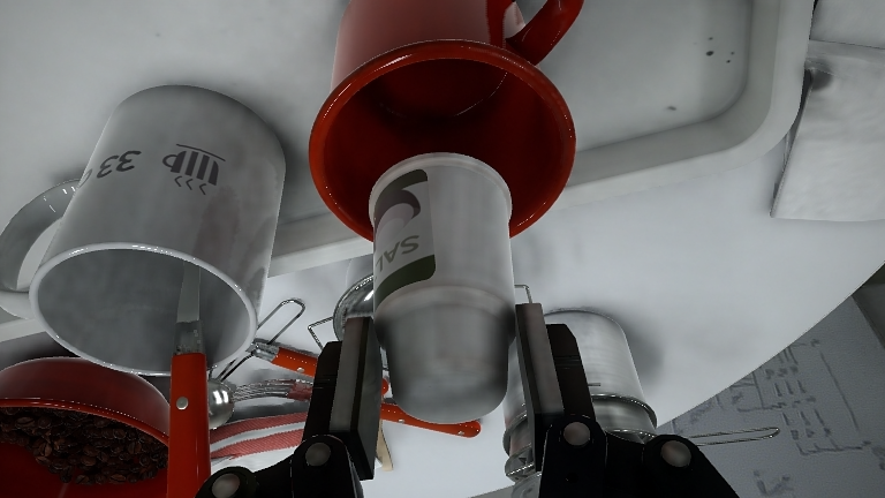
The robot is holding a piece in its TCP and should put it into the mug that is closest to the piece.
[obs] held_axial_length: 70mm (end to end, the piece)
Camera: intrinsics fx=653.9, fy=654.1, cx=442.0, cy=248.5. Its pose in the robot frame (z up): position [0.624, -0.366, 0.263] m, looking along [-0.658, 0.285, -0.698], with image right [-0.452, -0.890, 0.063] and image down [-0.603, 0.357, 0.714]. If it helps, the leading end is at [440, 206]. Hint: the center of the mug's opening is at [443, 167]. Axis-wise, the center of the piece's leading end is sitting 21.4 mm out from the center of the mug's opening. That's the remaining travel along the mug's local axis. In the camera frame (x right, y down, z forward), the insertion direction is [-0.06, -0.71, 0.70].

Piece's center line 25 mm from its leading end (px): [443, 265]
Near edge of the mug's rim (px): [433, 59]
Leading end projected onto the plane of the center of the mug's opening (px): [436, 164]
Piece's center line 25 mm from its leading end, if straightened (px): [445, 263]
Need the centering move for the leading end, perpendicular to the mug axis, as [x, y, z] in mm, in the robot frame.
[-2.5, -1.5, 0.0]
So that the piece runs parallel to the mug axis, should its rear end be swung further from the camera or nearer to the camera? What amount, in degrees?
2° nearer
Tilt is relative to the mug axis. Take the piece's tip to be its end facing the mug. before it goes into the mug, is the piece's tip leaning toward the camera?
yes
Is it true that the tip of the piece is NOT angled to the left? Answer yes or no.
yes
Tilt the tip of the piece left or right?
Left
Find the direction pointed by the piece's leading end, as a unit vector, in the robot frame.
[0.03, -0.04, -1.00]
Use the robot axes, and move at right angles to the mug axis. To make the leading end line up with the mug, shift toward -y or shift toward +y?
-y
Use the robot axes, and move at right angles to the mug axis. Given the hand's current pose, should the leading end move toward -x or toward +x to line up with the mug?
-x
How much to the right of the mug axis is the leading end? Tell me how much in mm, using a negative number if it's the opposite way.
-2.4
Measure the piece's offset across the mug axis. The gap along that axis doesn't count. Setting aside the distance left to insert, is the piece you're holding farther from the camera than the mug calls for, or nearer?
Nearer
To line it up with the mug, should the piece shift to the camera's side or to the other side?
the other side
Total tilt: 3°
